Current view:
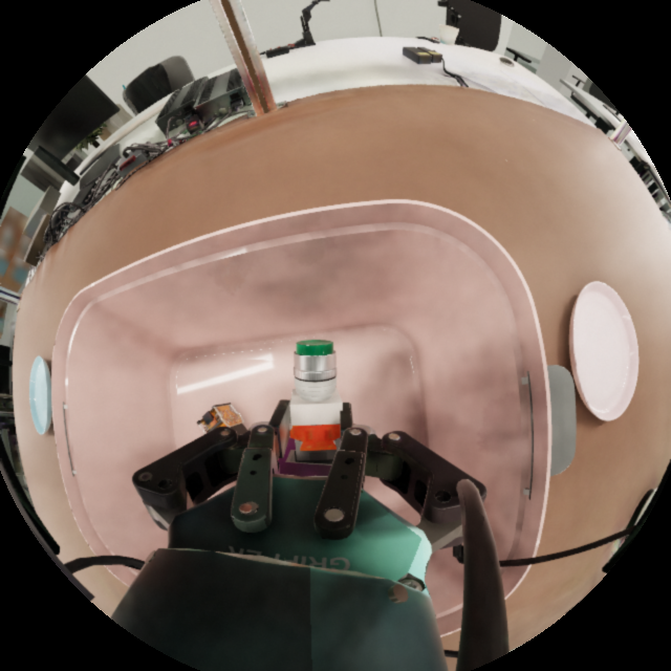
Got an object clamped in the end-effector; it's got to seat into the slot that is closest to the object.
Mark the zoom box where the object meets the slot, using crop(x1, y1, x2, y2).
crop(180, 290, 400, 510)
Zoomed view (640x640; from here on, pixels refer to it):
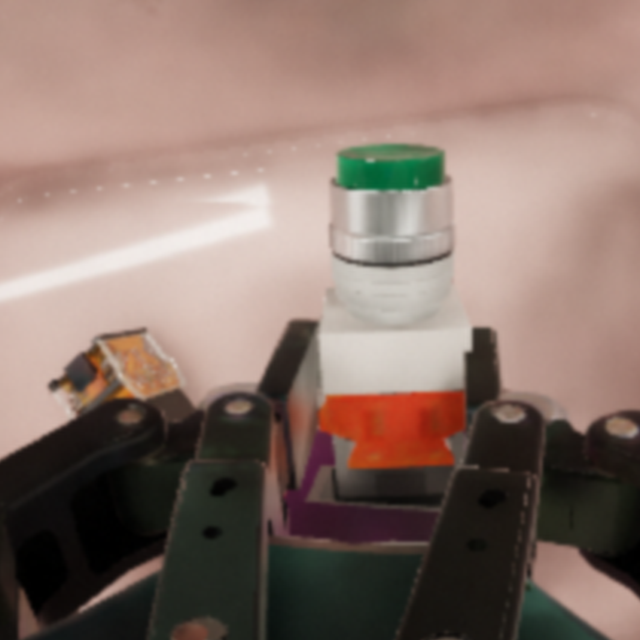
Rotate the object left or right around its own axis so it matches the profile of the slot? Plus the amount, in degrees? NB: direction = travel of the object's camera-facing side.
Left, 10°
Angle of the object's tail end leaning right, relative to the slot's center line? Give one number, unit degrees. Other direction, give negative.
0
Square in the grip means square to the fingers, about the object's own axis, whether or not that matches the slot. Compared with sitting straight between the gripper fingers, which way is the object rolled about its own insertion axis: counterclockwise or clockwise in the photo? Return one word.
counterclockwise
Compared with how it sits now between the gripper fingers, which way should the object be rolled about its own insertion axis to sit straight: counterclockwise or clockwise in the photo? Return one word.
clockwise
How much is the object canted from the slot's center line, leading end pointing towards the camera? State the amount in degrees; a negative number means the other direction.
-1
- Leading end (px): (400, 484)
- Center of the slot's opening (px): (393, 488)
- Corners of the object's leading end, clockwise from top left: (339, 474), (459, 469), (464, 492), (338, 498)
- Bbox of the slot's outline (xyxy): [318, 468, 466, 508]
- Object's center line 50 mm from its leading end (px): (393, 296)
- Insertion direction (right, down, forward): [0.00, 0.99, 0.10]
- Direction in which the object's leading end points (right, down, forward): [0.00, 0.99, 0.13]
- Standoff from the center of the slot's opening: 1 mm
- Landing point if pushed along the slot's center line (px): (400, 488)
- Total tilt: 1°
